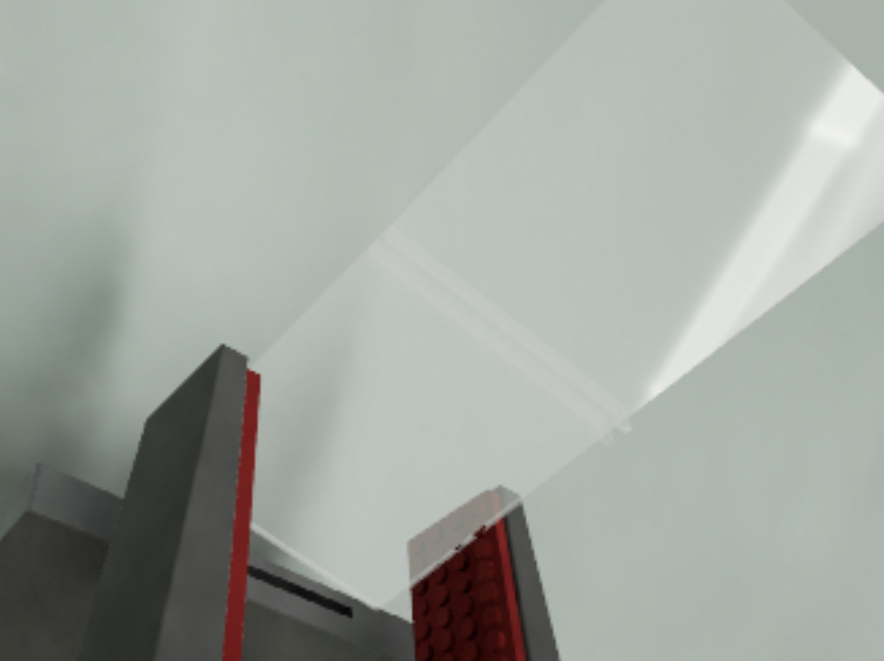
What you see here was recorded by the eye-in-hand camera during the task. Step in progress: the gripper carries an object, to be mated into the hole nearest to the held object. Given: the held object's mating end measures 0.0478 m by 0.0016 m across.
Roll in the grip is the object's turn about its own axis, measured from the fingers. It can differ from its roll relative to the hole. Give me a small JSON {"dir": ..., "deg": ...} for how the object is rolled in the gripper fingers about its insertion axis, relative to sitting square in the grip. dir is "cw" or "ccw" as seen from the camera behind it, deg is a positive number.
{"dir": "cw", "deg": 12}

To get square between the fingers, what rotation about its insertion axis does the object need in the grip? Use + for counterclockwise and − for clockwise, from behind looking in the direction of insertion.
12°

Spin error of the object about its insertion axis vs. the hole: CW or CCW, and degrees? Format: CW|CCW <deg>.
CW 12

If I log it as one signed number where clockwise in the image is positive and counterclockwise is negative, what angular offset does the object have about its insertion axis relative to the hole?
12°

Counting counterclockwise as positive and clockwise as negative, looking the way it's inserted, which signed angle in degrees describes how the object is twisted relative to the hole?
-12°

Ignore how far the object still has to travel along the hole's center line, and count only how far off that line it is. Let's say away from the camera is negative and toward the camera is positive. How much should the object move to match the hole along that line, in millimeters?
+1.5 mm

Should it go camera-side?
Yes.

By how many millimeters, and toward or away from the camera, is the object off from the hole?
1.5 mm away from the camera.
